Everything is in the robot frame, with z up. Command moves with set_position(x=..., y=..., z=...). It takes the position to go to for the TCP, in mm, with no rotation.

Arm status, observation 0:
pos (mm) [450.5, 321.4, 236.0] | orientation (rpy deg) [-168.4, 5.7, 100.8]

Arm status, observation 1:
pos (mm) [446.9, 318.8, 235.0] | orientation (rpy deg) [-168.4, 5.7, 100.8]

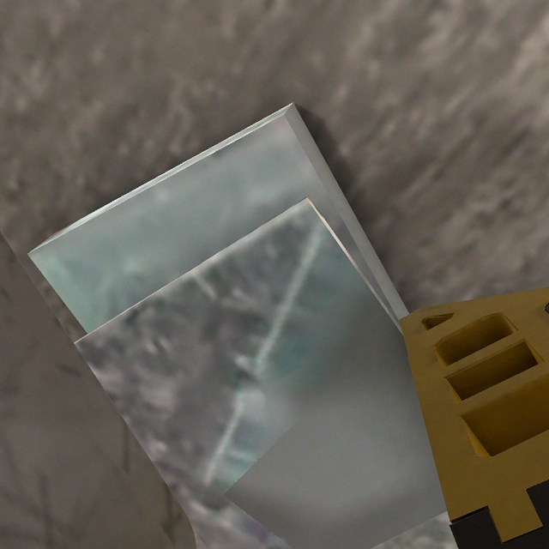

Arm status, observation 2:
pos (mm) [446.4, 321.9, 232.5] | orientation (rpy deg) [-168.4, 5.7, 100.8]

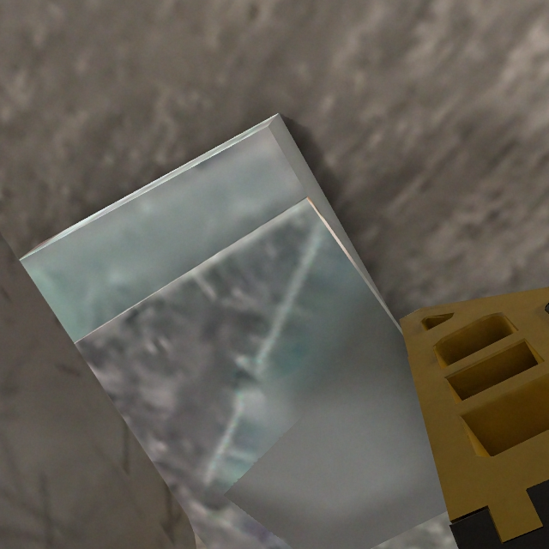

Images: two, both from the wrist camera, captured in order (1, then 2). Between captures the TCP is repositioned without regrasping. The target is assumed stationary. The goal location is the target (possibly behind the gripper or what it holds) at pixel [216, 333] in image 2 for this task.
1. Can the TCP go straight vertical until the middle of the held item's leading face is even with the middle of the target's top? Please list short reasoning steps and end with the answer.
Now at [446.4, 321.9, 232.5]
Move by [0.0, 0.0, -10.6]
x: 446.4 + 0.0 = 446.4
y: 321.9 + 0.0 = 321.9
z: 232.5 - 10.6 = 221.9
Answer: set_position(x=446.4, y=321.9, z=221.9)
